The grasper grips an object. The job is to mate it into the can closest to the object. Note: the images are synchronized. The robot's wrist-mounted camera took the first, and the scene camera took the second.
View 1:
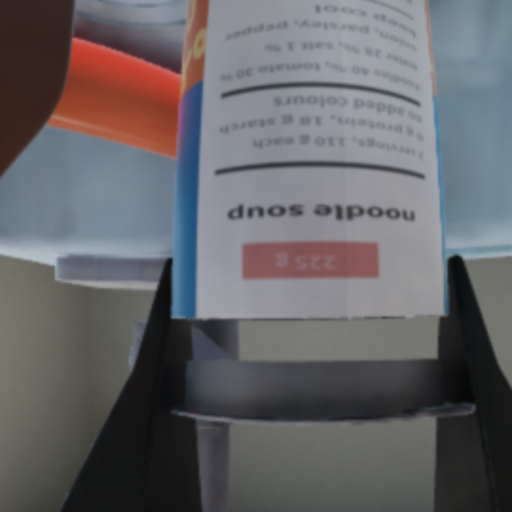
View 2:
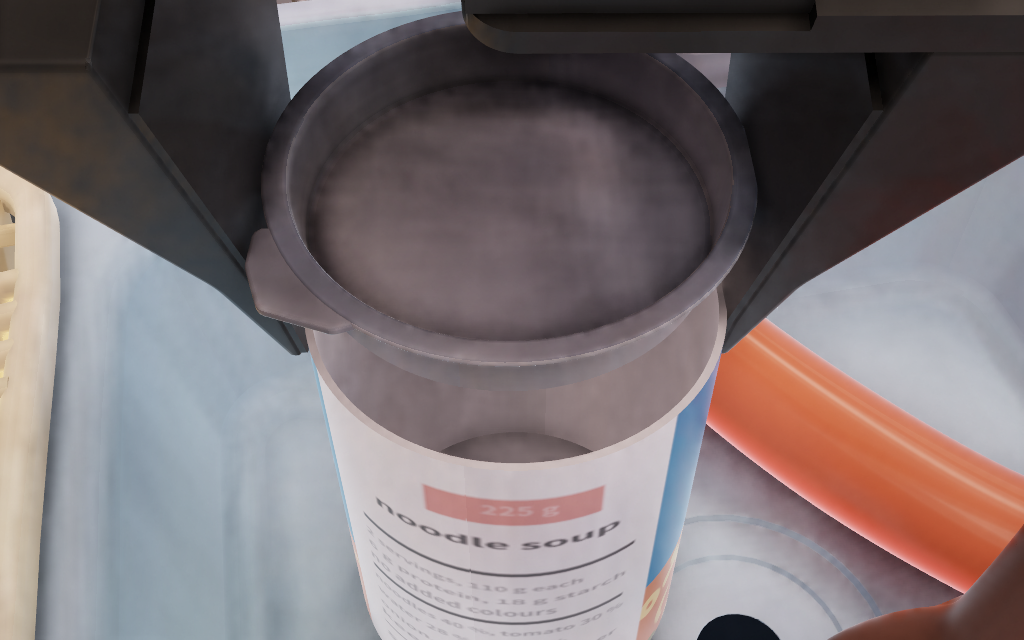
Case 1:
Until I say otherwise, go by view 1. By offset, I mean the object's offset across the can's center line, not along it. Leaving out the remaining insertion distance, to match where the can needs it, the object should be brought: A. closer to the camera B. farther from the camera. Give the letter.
A

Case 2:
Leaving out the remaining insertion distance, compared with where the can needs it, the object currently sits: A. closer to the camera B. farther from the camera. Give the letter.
B

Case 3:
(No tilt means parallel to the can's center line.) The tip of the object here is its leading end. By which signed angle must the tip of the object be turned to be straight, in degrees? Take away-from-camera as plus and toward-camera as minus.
-5.1°

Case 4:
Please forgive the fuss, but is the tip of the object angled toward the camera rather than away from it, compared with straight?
No
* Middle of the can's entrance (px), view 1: (310, 319)
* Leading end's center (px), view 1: (314, 363)
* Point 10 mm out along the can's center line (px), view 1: (310, 363)
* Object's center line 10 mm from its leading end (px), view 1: (315, 405)
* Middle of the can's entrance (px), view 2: (515, 294)
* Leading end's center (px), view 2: (509, 218)
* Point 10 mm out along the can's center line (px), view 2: (515, 245)
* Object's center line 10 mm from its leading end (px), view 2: (509, 169)
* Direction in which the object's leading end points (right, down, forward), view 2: [0.00, 0.60, 0.80]
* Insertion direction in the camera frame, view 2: [0.00, 0.67, 0.75]
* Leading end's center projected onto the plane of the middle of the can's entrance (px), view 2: (510, 269)
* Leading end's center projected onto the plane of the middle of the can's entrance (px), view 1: (313, 319)
